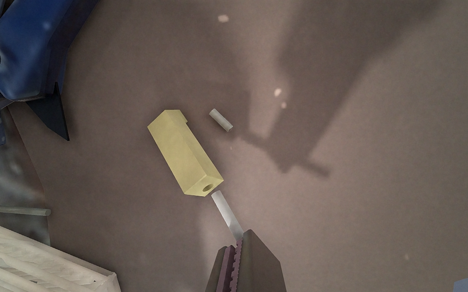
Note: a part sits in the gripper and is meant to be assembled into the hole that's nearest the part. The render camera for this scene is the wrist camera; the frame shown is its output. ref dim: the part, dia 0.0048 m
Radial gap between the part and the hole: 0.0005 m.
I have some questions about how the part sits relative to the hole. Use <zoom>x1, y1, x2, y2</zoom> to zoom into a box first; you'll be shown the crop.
<zoom>170, 150, 270, 250</zoom>
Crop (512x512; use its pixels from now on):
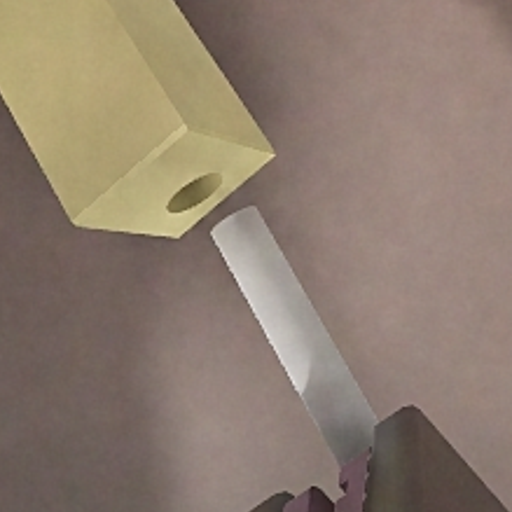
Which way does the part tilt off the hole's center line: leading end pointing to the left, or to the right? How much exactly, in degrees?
3° right
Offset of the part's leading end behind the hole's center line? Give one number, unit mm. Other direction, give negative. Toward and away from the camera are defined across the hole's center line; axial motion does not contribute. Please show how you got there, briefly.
Leading end at [233, 220], hole at [195, 193]
Gap along the axis ≈ 2.5 mm
Pushed straight in, it lands at [219, 198]
Its miss has a component of 17.9 px away from the viewer
Scale that way ≈ 3.86 px/mm
Offset = 17.9 / 3.86 = 4.6 mm
Answer: 4.6
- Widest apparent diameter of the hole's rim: 65 px
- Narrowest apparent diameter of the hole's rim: 23 px
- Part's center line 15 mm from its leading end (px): [315, 366]
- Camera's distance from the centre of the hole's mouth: 10.5 cm
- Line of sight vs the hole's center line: 69°
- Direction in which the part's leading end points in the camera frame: [-0.51, -0.78, 0.36]
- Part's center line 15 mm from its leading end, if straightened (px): [321, 359]
